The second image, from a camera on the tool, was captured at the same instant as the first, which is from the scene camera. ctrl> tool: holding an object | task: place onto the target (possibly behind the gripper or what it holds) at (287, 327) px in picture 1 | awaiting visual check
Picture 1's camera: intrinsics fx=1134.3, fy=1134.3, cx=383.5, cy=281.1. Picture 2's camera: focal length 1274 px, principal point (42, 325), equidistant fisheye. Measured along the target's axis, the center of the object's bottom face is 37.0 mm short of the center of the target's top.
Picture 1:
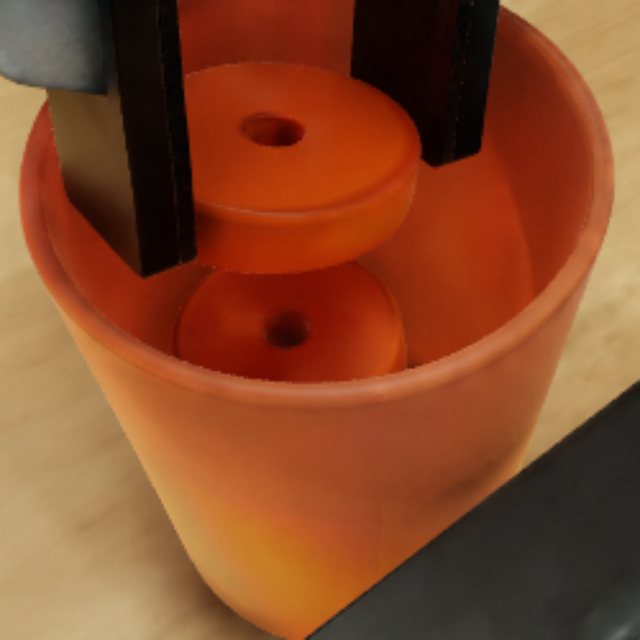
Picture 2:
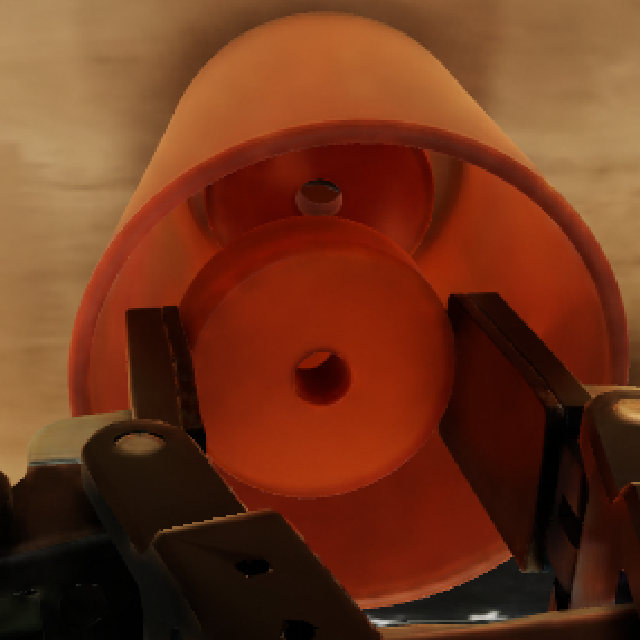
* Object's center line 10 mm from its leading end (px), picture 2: (321, 374)
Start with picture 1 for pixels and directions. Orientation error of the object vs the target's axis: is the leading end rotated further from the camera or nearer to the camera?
Nearer
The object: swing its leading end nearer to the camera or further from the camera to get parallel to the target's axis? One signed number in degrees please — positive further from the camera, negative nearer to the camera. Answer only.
+12
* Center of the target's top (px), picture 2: (320, 201)
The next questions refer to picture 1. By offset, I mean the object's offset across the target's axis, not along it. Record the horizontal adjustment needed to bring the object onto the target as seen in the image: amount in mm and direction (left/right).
1 mm right
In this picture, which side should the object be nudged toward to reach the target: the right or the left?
It should be nudged toward the right.
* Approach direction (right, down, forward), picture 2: [0.15, -0.51, 0.85]
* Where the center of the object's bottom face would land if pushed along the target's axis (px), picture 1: (285, 353)
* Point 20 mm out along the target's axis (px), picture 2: (325, 259)
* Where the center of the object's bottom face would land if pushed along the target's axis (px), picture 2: (300, 224)
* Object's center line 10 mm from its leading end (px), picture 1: (269, 126)
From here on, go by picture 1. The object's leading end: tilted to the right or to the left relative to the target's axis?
Left
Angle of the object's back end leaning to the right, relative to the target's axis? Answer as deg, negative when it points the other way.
+4
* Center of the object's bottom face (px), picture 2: (306, 344)
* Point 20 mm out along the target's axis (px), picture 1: (279, 245)
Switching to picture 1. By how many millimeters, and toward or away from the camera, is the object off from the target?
5 mm toward the camera.
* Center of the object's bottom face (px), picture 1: (270, 191)
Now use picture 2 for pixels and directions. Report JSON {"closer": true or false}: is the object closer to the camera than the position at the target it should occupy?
{"closer": false}
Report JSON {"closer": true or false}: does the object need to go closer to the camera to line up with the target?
{"closer": true}
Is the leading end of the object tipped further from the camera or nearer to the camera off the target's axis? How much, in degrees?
Further, 7 degrees
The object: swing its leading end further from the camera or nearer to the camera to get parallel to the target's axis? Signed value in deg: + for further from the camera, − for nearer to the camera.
-7
